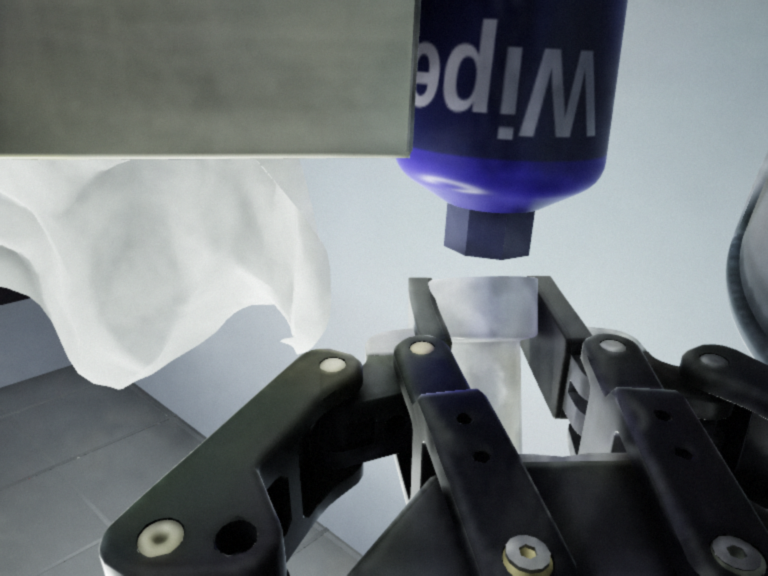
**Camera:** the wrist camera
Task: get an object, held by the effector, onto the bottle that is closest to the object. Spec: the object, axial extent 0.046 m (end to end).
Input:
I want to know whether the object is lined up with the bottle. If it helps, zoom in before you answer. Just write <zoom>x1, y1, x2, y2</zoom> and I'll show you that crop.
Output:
<zoom>350, 220, 590, 460</zoom>
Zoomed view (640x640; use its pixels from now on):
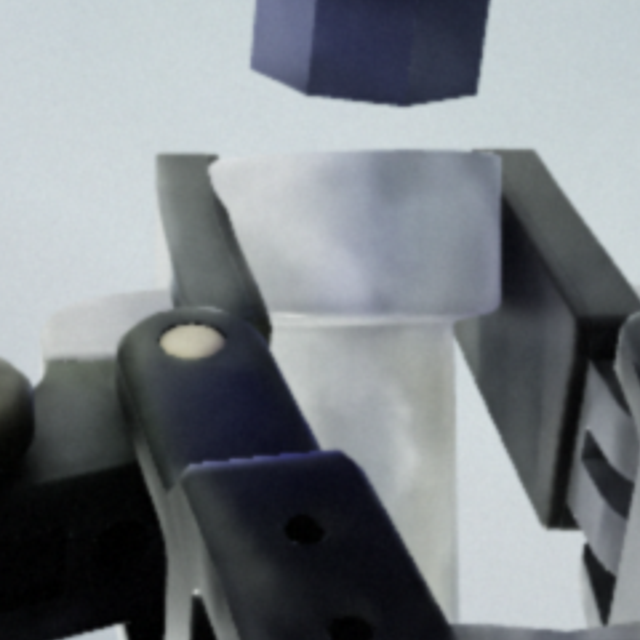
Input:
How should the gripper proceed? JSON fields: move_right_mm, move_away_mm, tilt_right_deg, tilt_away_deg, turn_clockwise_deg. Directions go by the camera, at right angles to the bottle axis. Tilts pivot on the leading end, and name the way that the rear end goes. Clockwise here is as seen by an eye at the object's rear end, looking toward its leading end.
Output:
{"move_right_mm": 0.3, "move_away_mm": 0.5, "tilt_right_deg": -8, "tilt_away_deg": 23, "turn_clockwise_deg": 0}
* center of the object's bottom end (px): (353, 160)
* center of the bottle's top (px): (366, 68)
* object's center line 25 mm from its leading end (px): (359, 413)
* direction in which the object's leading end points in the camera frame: [-0.02, -1.00, 0.05]
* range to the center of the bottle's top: 16.4 cm
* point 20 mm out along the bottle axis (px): (345, 256)
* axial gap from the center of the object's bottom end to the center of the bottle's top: 9 mm
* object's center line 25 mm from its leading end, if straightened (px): (328, 383)
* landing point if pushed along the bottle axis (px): (363, 69)
